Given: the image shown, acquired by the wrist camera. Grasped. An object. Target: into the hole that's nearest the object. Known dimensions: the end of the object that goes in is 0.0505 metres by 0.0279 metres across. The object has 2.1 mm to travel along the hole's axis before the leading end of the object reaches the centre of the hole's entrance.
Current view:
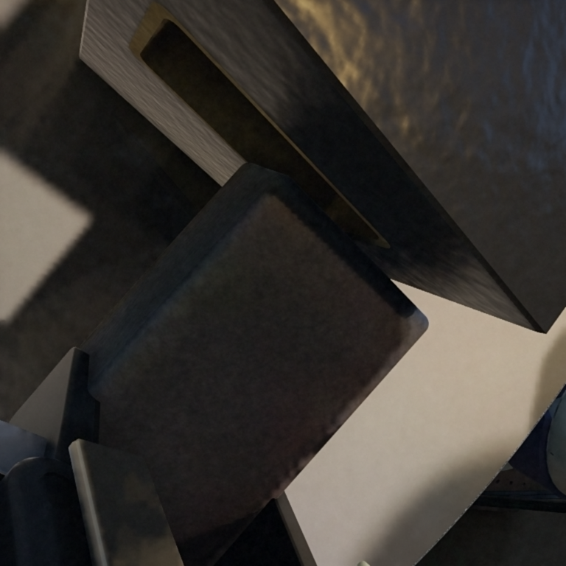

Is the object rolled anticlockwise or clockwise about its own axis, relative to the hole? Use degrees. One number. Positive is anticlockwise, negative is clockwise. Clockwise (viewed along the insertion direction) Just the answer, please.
0

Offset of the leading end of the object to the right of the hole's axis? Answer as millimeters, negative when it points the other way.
25.9

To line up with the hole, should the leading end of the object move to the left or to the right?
Left

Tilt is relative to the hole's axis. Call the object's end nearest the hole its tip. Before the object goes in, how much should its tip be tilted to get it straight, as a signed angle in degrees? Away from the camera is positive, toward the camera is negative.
+6°

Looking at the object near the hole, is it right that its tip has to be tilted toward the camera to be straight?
No

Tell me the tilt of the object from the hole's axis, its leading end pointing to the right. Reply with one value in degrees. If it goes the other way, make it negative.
3

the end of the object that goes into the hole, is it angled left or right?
right

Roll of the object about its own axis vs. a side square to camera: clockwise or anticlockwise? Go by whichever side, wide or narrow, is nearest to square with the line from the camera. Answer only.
Clockwise

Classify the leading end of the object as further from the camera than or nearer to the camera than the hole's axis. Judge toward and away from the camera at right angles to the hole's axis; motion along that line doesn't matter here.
Further

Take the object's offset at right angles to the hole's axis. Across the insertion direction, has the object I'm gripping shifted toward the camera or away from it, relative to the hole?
It has shifted away from the camera.
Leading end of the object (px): (341, 239)
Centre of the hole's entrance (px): (258, 147)
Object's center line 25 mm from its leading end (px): (267, 322)
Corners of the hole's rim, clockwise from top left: (167, 13), (383, 241), (310, 223), (137, 55)
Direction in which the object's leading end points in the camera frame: [0.66, -0.75, -0.02]
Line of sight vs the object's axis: 83°
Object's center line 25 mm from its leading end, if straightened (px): (272, 328)
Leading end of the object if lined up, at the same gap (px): (252, 155)
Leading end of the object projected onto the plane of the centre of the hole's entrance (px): (347, 232)
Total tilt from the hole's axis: 7°
